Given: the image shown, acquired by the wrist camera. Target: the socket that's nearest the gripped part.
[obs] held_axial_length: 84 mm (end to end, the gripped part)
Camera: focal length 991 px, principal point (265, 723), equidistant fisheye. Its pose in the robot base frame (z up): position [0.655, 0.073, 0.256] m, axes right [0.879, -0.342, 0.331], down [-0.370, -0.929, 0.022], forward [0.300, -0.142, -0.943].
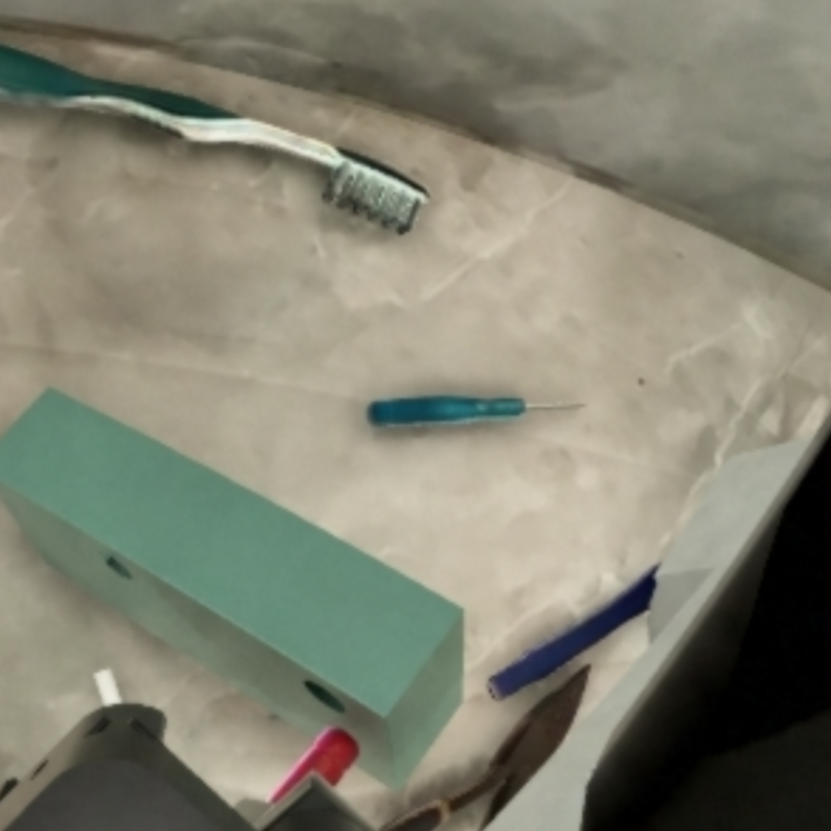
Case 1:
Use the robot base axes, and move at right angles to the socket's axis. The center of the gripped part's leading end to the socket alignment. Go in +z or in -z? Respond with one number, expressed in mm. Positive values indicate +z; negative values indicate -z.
-0.6

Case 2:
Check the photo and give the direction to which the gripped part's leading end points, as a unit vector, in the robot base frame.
[0.88, 0.47, 0.08]

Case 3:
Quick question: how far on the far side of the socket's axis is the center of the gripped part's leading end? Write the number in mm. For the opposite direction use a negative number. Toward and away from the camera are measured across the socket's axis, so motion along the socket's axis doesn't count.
2.1

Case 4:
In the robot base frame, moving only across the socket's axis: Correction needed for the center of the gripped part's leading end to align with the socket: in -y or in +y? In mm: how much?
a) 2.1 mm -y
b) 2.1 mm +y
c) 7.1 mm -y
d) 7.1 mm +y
d

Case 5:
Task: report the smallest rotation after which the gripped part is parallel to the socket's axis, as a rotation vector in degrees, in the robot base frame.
[-2, 4, 1]

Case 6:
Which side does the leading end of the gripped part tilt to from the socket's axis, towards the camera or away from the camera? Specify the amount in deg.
towards, 4.0°

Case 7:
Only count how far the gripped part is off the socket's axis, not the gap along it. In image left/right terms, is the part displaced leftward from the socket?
No

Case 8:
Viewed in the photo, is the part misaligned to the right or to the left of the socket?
Right

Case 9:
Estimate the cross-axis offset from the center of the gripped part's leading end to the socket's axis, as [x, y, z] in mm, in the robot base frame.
[-4.0, 7.1, -0.6]
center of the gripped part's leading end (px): (349, 733)
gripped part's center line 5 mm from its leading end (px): (332, 754)
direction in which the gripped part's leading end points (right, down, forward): [0.63, -0.76, 0.12]
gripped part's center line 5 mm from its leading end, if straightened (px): (333, 754)
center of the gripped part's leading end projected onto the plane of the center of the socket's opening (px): (356, 724)
